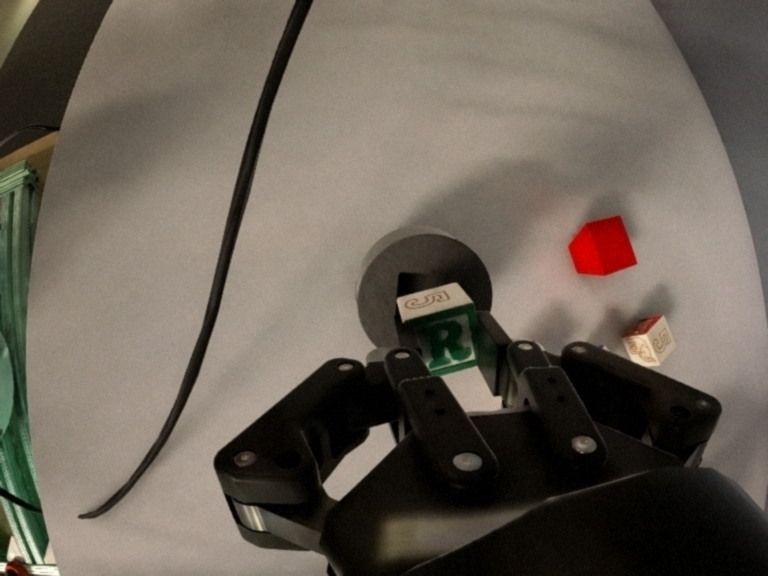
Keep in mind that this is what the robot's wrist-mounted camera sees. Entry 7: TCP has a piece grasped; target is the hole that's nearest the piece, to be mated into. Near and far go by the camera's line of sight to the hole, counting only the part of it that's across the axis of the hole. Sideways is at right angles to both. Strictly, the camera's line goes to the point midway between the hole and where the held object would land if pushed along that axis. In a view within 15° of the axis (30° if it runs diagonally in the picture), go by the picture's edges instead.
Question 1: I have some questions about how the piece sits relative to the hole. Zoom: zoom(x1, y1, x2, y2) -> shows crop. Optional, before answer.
zoom(360, 240, 500, 380)
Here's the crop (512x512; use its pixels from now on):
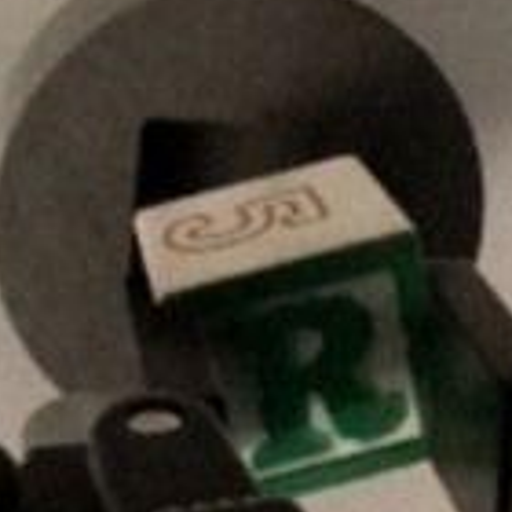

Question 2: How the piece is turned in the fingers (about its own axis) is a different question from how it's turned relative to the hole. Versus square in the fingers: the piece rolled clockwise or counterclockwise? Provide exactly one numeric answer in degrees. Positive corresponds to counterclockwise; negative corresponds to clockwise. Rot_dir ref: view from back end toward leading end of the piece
13

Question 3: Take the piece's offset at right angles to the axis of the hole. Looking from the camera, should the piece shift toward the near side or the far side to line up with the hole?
Near side

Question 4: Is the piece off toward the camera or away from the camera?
away from the camera

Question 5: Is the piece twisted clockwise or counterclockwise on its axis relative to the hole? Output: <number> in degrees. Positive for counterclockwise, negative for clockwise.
18

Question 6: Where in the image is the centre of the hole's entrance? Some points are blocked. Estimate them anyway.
(244, 230)

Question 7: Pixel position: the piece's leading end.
(268, 285)

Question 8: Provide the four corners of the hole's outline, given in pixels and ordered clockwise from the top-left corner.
(139, 117), (366, 127), (341, 336), (124, 331)

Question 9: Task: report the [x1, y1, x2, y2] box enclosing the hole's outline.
[124, 117, 366, 336]

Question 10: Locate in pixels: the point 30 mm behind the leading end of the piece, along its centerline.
(309, 377)

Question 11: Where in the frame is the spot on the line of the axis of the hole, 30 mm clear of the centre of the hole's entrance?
(285, 308)

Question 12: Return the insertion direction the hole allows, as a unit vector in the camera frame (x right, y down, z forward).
[-0.06, -0.28, 0.96]

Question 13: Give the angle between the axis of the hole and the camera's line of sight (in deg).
21°

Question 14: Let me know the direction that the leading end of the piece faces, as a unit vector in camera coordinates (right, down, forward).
[-0.04, -0.28, 0.96]

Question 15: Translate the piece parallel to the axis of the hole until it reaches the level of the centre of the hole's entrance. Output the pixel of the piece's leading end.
(251, 252)

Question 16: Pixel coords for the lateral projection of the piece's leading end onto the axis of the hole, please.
(261, 262)
